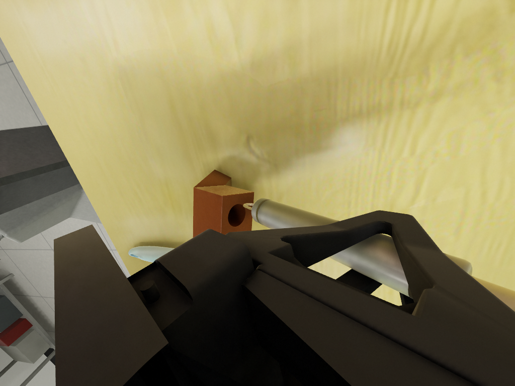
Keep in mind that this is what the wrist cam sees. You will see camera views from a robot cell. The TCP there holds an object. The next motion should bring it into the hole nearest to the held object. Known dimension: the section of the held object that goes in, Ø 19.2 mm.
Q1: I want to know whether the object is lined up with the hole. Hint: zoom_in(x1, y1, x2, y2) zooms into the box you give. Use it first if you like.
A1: zoom_in(210, 120, 340, 250)
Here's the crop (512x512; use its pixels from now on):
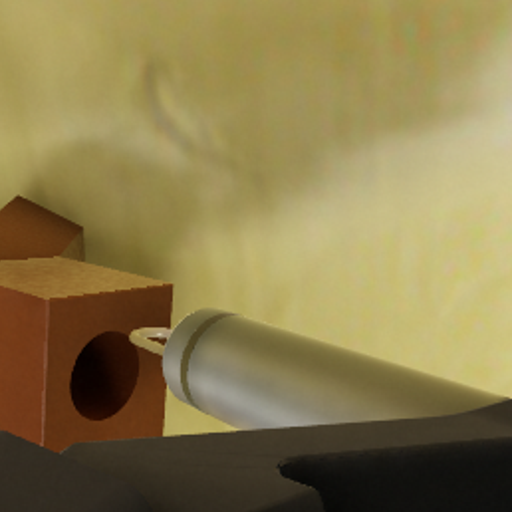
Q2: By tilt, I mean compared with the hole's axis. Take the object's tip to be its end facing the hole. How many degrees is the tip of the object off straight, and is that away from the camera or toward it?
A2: 12°, away from the camera
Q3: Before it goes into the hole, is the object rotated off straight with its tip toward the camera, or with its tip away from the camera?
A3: It's rotated with its tip away from the camera.
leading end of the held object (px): (142, 331)
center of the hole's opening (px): (106, 375)
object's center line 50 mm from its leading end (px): (308, 397)
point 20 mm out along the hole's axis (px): (171, 400)
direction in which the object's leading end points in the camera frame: [-0.58, -0.17, 0.80]
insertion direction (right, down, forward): [-0.74, -0.17, 0.65]
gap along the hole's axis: 9.1 mm
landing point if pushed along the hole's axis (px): (113, 323)
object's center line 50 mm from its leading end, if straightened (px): (348, 393)
